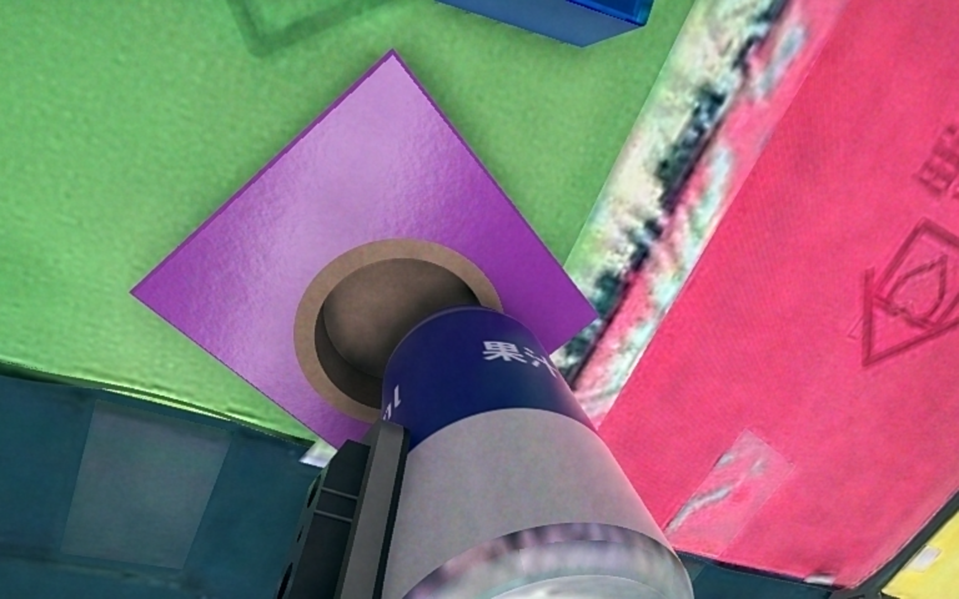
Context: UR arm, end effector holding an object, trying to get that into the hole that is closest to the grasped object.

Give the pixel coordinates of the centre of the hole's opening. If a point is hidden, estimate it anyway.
(403, 339)
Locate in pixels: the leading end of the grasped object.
(463, 368)
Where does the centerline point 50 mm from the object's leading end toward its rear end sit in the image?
(489, 464)
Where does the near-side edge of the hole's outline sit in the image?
(389, 259)
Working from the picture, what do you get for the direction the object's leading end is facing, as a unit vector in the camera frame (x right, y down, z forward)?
[-0.17, -0.36, 0.92]
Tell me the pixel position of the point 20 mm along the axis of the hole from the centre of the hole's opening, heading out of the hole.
(404, 369)
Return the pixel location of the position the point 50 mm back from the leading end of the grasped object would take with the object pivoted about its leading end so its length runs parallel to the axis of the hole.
(488, 466)
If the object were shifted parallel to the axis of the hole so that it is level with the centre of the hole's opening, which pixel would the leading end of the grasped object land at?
(462, 364)
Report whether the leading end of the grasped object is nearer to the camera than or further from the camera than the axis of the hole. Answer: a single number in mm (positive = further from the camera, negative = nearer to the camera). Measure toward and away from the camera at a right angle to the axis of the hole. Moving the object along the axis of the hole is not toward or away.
13.7
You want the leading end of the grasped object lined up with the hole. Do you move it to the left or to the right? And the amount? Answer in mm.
left, 19.2 mm
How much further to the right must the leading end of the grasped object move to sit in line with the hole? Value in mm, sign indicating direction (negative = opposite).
-19.2
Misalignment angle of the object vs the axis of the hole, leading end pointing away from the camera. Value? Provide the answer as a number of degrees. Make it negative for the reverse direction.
0.4
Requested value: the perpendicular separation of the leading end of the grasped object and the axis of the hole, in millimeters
23.5 mm
